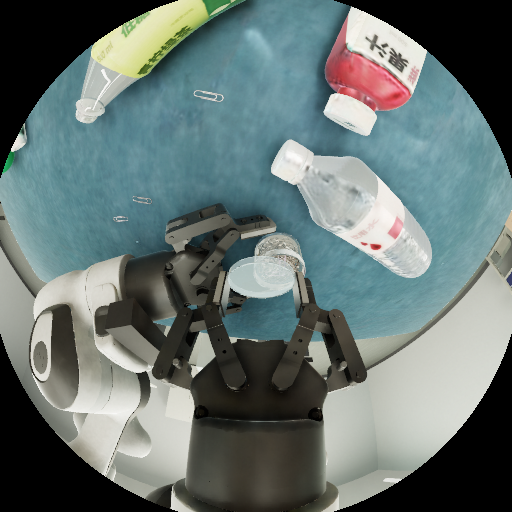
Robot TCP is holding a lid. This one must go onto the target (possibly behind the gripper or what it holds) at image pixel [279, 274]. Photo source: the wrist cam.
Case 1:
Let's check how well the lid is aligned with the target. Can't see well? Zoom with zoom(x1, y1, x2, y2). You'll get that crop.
zoom(170, 160, 340, 330)
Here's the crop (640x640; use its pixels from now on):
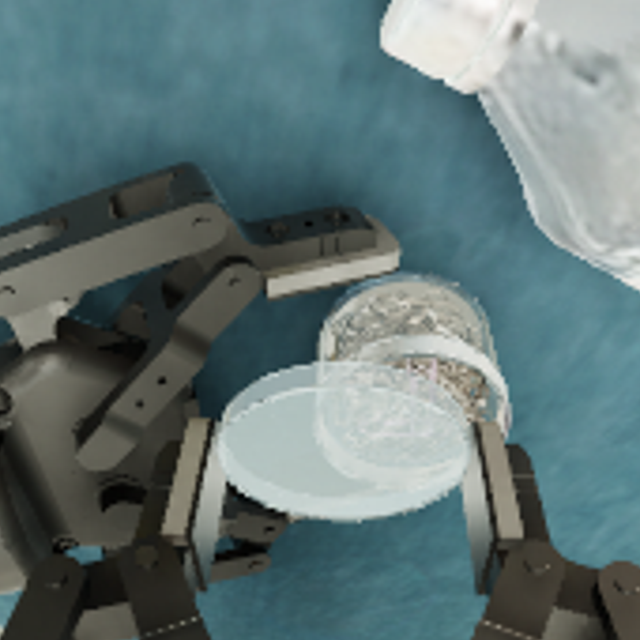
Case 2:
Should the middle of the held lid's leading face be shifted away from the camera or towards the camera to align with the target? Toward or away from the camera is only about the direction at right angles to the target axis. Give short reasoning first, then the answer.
Leading end at (344, 439), target at (413, 429)
Gap along the axis ≈ 21.6 mm
Pushed straight on, it lands at (344, 381)
Its miss has a component of 51.5 px towards the camera
Scale that way ≈ 2.56 px/mm
Offset = 51.5 / 2.56 = 20.1 mm
Final answer: Away
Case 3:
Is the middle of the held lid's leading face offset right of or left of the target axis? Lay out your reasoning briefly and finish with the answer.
Leading end at (344, 439), target at (413, 429)
Gap along the axis ≈ 21.6 mm
Pushed straight on, it lands at (344, 381)
Its miss has a component of 66.0 px left
Scale that way ≈ 3.57 px/mm
Offset = 66.0 / 3.57 = 18.5 mm
Final answer: Left
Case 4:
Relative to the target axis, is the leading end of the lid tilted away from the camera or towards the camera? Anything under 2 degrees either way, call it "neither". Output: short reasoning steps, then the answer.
Leading end at (344, 439)
10 mm back along its center line: (343, 474)
If it were straight, that would be at (344, 470)
The difference has a component of 4.8 px away from the camera
At about 2.72 px/mm, that's 4.8 / 2.72 = 1.8 mm
Its rear end leans asin(1.8 / 10) = 10° that way, so its leading end points towards the camera
Final answer: Towards
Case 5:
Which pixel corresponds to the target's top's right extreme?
(511, 423)
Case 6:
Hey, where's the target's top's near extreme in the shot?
(412, 352)
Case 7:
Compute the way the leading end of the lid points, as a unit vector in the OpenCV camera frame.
[0.03, -0.77, 0.64]
